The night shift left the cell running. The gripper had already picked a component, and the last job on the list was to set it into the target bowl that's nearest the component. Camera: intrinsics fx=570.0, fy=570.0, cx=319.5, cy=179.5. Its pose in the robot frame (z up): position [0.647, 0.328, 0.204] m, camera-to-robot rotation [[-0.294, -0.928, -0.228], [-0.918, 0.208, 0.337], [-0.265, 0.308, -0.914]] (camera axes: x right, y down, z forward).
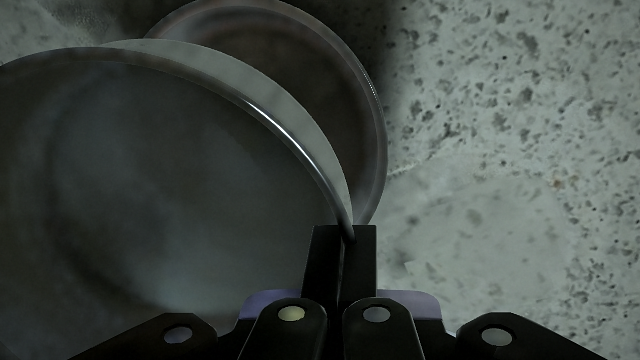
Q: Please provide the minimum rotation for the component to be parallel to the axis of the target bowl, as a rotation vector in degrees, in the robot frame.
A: [-6, 9, 0]
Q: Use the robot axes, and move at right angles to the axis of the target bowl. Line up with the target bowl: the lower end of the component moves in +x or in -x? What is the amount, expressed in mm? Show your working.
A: Move right ≈ -17.8 mm, along [-0.30, -0.95, 0.00]
Move down in the image ≈ 7.2 mm, along [-0.95, 0.30, 0.00]
x: -17.8 × -0.3 + 7.2 × -0.95 = -1.5 mm
Answer: -x, 1.5 mm
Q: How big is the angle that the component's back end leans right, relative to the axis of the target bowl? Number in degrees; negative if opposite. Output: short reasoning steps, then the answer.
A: Leading end at (188, 198)
30 mm back along its center line: (151, 250)
If it were straight, that would be at (134, 237)
The difference has a component of 15.3 px right
At about 3.41 px/mm, that's 15.3 / 3.41 = 4.5 mm
Its back end leans asin(4.5 / 30) = 9° that way, so its leading end points left
Answer: +9
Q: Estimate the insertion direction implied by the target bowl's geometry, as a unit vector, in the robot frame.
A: [0.00, 0.00, -1.00]
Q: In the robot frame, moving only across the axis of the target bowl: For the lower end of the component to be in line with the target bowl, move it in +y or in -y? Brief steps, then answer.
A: Move right ≈ -17.8 mm, along [-0.30, -0.95, 0.00]
Move down in the image ≈ 7.2 mm, along [-0.95, 0.30, 0.00]
y: -17.8 × -0.95 + 7.2 × 0.3 = 19.1 mm
Answer: +y
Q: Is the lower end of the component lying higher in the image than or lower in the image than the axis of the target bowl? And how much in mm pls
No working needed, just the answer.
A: higher, 7.2 mm
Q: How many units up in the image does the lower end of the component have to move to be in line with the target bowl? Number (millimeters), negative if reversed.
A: -7.2
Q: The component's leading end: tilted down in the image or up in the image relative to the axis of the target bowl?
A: up
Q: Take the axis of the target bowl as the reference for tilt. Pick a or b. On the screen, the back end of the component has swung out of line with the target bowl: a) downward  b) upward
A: a
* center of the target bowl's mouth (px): (242, 147)
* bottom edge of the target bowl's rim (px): (248, 271)
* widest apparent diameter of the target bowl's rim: 281 px
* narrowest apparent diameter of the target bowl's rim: 247 px
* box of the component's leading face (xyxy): [46, 52, 334, 317]
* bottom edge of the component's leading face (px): (203, 316)
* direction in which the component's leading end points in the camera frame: [0.12, -0.42, 0.90]
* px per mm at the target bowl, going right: 2.0
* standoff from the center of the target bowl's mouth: 84.7 mm
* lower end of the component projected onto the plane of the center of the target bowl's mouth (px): (279, 134)
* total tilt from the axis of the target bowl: 11 degrees
